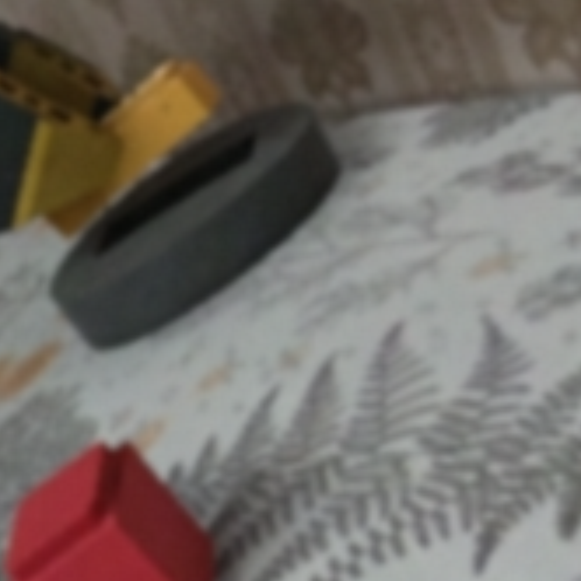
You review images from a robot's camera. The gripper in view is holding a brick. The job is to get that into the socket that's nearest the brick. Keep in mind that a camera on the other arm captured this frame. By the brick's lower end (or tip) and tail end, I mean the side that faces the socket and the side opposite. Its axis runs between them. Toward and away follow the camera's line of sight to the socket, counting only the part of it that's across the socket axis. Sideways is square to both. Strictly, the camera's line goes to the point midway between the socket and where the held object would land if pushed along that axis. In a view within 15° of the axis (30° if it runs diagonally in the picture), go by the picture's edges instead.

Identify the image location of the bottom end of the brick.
(143, 165)

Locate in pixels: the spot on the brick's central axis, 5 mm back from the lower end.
(135, 156)

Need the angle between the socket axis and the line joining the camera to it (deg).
75

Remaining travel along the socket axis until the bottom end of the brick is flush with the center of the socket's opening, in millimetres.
18 mm

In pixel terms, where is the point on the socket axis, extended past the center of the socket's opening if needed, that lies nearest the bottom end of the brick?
(153, 156)

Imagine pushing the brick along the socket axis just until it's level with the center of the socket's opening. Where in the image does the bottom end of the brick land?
(166, 201)

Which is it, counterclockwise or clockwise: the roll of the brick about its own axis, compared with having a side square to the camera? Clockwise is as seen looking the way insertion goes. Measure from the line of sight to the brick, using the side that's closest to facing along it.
clockwise

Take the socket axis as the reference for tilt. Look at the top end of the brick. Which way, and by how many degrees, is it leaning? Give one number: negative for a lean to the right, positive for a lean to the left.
+9°

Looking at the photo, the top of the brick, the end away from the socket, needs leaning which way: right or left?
right

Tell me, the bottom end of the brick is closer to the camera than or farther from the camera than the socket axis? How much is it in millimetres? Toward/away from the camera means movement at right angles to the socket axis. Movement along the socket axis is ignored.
Can't tell exactly from this view: somewhere between 23 mm closer and 1 mm closer. I'd look again from closer, or from another side.

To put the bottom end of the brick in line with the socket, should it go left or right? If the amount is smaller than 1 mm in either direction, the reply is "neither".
right

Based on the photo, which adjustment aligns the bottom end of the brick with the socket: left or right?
right
